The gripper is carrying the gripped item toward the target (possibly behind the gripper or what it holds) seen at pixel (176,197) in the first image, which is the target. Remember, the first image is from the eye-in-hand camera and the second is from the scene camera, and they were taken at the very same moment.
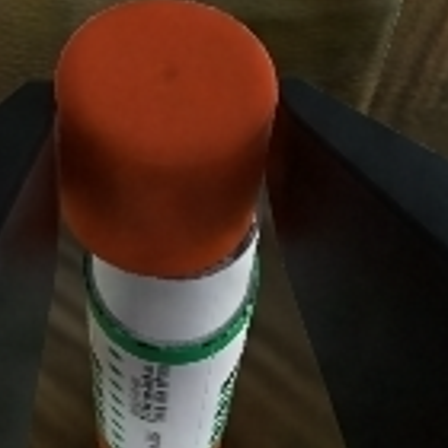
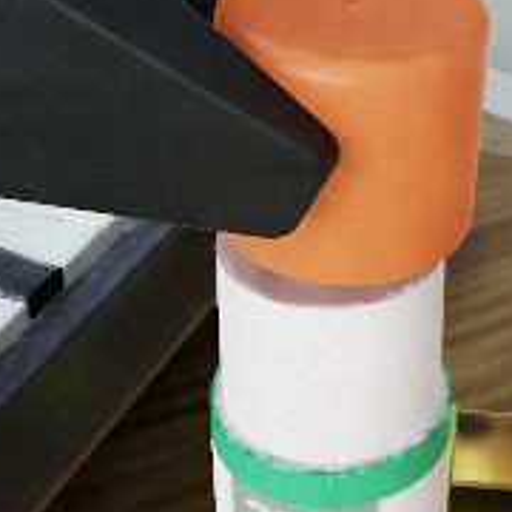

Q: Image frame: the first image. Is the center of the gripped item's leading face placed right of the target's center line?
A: No

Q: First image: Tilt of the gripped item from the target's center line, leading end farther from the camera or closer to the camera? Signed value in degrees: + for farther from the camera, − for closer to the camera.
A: -3

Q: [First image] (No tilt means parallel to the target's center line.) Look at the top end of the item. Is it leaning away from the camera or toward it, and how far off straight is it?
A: Away from the camera, 3 degrees

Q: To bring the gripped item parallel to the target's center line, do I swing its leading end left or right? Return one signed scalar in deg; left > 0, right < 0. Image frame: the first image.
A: -1
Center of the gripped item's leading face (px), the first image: [158, 185]
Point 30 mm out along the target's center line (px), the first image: [186, 59]
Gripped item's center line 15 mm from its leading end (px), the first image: [163, 115]
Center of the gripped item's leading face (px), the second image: [344, 205]
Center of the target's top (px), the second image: [331, 239]
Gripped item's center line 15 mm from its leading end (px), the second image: [351, 77]
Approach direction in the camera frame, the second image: [-0.04, 0.87, 0.49]
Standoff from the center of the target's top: 3 mm
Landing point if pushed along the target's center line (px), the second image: [344, 227]
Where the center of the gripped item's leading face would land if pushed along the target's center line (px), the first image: [157, 195]
